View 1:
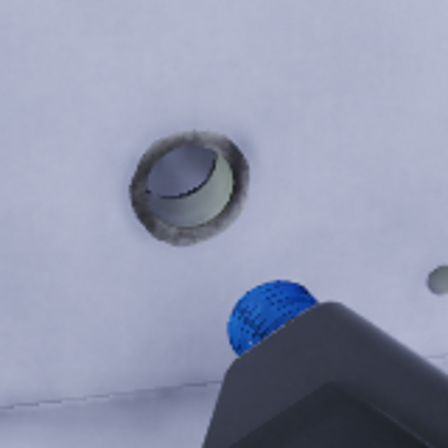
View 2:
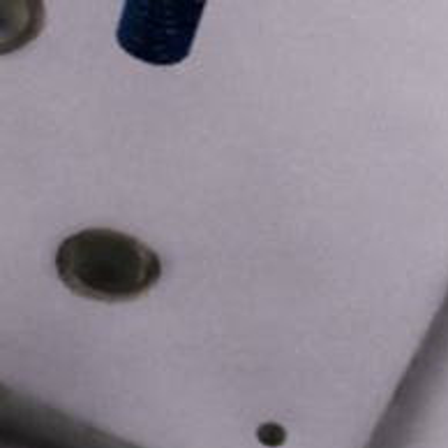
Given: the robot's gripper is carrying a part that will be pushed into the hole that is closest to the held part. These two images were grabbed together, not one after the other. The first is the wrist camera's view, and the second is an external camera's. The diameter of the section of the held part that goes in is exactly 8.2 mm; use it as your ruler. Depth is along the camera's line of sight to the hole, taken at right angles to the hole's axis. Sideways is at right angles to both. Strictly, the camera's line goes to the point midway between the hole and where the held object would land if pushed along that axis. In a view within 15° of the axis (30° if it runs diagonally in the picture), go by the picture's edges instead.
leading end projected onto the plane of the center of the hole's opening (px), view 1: [186, 172]
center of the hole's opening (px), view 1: [190, 187]
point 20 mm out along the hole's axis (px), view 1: [233, 263]
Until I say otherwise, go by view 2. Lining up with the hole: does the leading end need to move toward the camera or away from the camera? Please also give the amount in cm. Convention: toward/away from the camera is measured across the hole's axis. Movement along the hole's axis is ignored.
0.18 cm toward
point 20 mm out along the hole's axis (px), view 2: [129, 154]
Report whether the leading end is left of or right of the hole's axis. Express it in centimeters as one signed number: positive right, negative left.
0.02
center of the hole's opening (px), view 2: [108, 264]
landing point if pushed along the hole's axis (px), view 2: [111, 254]
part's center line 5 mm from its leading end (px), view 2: [163, 8]
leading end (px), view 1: [271, 321]
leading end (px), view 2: [152, 41]
